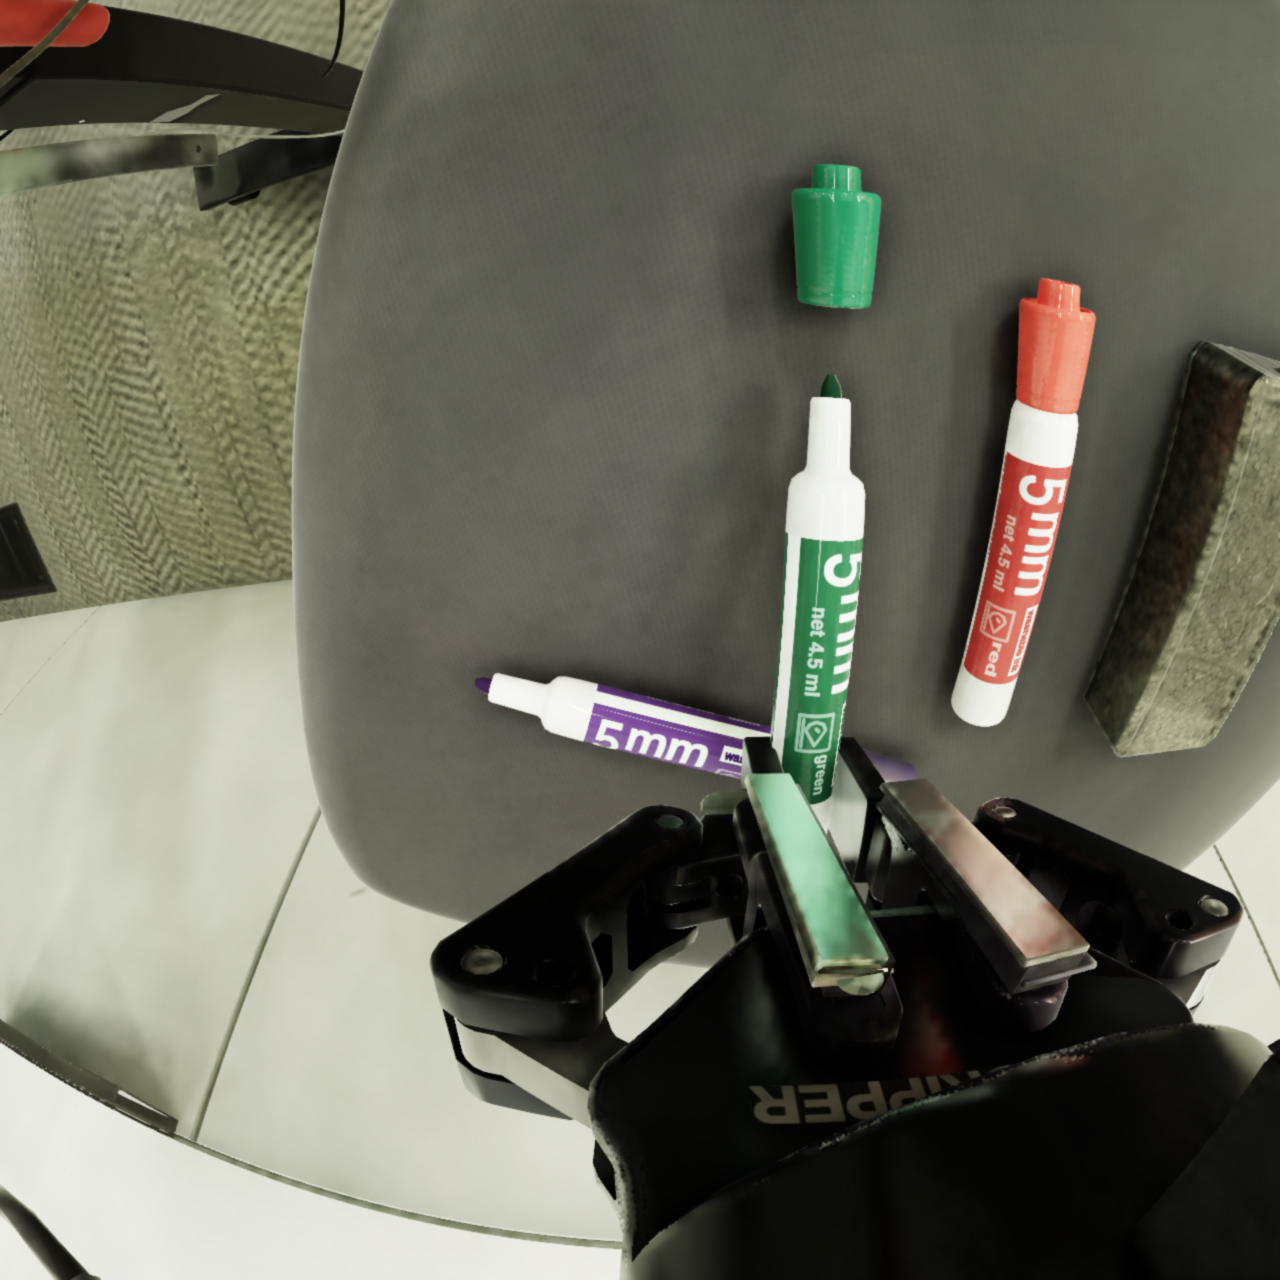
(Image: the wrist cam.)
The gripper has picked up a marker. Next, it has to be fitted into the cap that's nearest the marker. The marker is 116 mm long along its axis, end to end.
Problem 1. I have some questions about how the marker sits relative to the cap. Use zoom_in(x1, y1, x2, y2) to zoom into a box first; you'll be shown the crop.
zoom_in(700, 250, 1010, 560)
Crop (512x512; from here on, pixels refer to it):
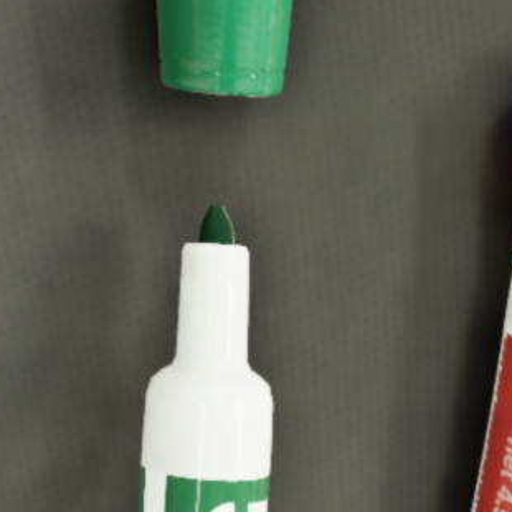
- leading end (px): [216, 206]
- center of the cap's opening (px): [221, 87]
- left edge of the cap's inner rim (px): [168, 83]
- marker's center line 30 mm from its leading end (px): [207, 431]
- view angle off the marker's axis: 87°
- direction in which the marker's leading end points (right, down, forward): [0.00, -0.94, -0.34]
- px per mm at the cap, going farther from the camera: 0.9
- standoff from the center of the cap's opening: 16 mm
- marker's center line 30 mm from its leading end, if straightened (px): [201, 413]
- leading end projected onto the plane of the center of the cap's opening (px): [222, 89]
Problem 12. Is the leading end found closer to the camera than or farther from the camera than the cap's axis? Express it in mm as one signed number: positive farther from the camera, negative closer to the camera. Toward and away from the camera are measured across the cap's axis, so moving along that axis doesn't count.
-2
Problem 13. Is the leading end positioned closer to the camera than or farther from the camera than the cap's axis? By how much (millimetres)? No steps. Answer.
closer, 2 mm
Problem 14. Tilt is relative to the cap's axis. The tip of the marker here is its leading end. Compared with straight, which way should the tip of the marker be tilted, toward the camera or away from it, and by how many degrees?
Toward the camera, 16°
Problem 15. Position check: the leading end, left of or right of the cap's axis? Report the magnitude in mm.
0 mm
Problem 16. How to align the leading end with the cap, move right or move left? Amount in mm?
0 mm
